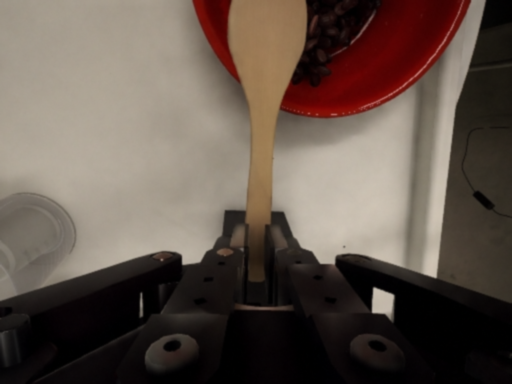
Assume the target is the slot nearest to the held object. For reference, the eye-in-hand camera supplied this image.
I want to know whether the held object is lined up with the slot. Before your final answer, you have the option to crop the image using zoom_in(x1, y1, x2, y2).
zoom_in(180, 180, 340, 340)
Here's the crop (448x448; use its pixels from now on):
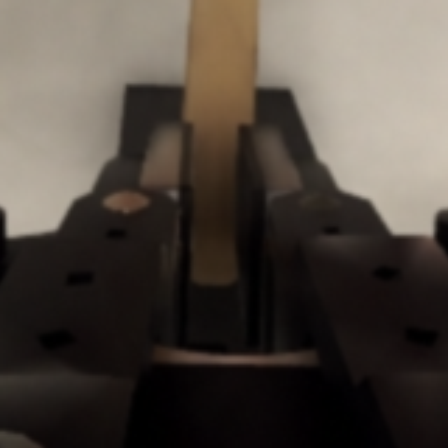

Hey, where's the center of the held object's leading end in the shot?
(212, 283)

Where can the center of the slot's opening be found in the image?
(189, 351)

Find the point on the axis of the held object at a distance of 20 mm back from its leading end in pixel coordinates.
(217, 180)

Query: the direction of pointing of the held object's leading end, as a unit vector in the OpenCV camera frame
[-0.04, 0.95, 0.29]

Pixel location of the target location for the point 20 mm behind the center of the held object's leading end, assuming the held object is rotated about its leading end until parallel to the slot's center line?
(218, 181)

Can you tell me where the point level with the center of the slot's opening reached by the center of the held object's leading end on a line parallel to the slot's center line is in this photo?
(209, 334)

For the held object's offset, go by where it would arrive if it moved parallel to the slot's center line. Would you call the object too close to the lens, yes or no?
No

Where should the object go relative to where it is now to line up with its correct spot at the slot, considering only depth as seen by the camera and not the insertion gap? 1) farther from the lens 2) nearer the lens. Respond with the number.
2

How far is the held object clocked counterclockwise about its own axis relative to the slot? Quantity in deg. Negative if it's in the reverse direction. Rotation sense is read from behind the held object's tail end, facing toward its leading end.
-4

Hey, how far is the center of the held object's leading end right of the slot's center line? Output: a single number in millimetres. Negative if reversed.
+3.2

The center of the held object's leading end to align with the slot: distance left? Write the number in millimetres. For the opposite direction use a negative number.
+3.2
